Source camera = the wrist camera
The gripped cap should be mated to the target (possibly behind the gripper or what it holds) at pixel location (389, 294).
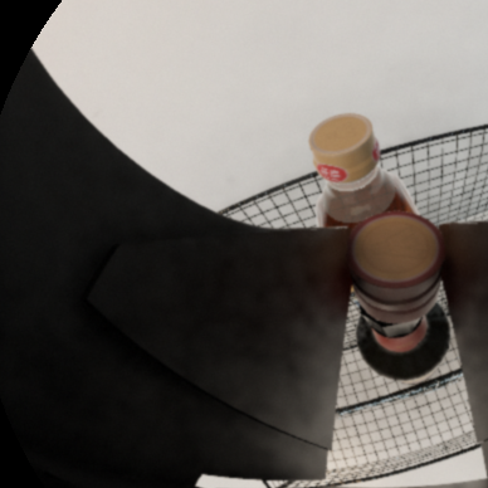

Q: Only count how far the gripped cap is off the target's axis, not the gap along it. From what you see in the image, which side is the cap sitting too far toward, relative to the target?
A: The right
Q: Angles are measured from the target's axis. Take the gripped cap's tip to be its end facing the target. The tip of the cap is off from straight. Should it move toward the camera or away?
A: away
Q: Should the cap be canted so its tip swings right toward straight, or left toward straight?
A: Right
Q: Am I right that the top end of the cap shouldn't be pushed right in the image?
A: Yes
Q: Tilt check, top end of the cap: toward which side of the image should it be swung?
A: Left
